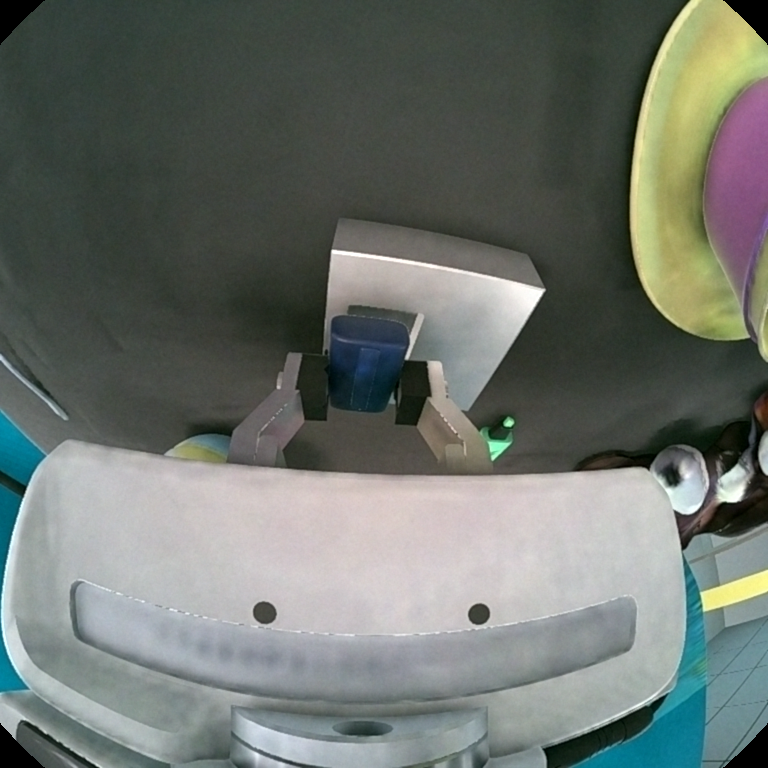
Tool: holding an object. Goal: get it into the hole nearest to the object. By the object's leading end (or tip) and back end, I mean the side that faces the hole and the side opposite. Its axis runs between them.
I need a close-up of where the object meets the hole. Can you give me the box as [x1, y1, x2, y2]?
[270, 230, 480, 440]
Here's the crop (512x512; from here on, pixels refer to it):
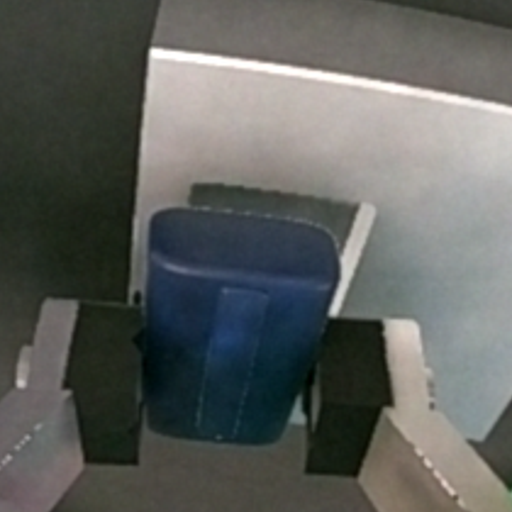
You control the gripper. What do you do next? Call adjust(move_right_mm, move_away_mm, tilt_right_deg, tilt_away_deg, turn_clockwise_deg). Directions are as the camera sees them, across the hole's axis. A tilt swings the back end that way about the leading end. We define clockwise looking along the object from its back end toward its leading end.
adjust(5.2, 3.4, 0, 2, 1)
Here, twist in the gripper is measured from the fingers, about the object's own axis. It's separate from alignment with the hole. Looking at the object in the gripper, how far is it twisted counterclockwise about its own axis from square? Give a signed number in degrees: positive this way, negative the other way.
-3
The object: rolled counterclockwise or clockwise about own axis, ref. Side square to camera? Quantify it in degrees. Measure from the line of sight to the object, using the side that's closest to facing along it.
Clockwise, 5°
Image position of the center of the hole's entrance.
(262, 286)
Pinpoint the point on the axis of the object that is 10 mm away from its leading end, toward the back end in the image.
(224, 356)
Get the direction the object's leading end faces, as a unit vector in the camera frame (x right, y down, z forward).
[0.00, -0.78, 0.63]
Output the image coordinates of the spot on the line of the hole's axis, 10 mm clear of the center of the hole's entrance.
(261, 336)
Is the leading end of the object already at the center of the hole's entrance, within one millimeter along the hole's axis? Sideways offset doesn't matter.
No
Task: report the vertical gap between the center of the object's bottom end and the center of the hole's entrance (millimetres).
6.9 mm
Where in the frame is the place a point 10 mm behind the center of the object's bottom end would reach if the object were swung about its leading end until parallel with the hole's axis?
(224, 358)
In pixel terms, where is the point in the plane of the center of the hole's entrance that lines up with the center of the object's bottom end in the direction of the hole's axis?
(229, 270)
